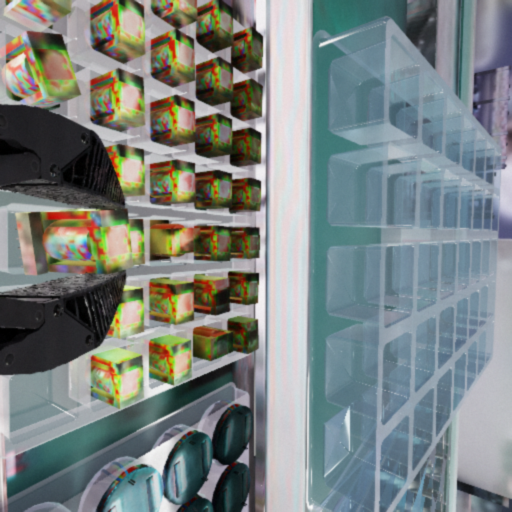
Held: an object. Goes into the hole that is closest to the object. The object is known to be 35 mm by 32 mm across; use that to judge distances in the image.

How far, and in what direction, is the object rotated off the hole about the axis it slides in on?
9 degrees counterclockwise
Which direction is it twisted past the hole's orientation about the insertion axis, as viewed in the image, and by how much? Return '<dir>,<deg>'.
counterclockwise,9
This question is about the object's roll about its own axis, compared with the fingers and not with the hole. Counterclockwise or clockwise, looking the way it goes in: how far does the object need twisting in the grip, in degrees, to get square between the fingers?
clockwise, 8 degrees
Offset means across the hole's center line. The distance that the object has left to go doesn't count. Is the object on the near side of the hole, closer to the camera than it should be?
Yes
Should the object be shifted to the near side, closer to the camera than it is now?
No
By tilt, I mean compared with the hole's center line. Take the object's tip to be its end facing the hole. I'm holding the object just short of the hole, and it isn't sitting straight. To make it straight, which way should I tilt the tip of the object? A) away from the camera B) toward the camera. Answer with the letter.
A
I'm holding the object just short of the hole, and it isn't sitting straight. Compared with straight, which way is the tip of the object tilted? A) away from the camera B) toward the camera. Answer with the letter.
B
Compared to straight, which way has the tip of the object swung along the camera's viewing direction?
Toward the camera
